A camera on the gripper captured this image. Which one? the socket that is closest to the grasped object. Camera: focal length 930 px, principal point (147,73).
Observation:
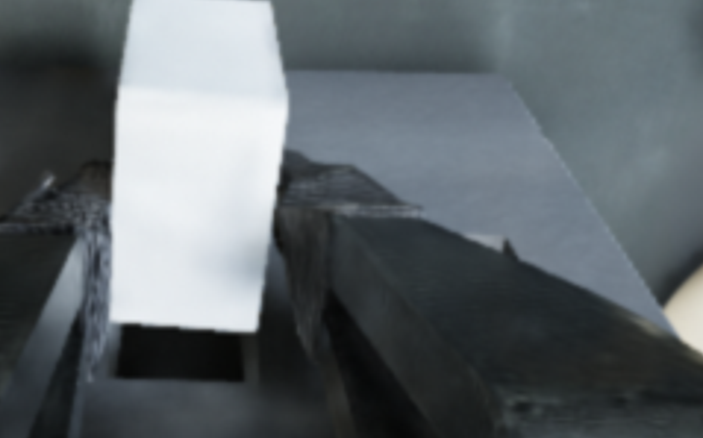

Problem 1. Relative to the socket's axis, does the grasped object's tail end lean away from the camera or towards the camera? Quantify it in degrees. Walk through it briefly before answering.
Leading end at (182,254)
30 mm back along its center line: (197,92)
If it were straight, that would be at (186,92)
The difference has a component of 0.5 px away from the camera
At about 3.15 px/mm, that's 0.5 / 3.15 = 0.2 mm
Its tail end leans asin(0.2 / 30) = 0° that way
=> 0°
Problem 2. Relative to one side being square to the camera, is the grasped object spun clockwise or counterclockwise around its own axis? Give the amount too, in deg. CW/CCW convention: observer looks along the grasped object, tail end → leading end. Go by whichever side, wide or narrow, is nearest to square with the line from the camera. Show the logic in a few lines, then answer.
Across its leading end, its midline runs from (116,249) to (249,259)
Square to the camera, that would run from (116,248) to (249,261)
So it's rolled about 2° counterclockwise
=> 2° counterclockwise
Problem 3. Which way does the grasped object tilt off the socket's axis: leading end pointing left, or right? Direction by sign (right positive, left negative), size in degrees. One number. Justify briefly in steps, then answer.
Leading end at (182,254)
30 mm back along its center line: (197,92)
If it were straight, that would be at (186,92)
The difference has a component of 10.7 px right
At about 6.72 px/mm, that's 10.7 / 6.72 = 1.6 mm
Its tail end leans asin(1.6 / 30) = 3° that way, so its leading end points left
=> -3
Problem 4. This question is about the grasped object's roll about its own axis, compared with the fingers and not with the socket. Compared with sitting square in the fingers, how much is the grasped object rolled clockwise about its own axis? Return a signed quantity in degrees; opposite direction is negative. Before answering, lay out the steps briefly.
Across its leading end, its midline runs from (116,249) to (249,259)
Square in the fingers, that would run from (116,251) to (249,257)
So it's rolled about 3° clockwise
=> 3
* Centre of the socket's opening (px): (182,295)
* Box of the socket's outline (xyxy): [103, 226, 261, 382]
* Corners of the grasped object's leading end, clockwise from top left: (124,187), (244,196), (255,338), (106,327)
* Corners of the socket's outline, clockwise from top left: (119,226), (246,229), (261,382), (103,378)
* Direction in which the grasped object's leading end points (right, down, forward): [-0.06, 0.89, 0.45]
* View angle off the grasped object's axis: 52°
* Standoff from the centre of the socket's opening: 8.6 mm
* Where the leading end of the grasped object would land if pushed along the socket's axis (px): (181,295)
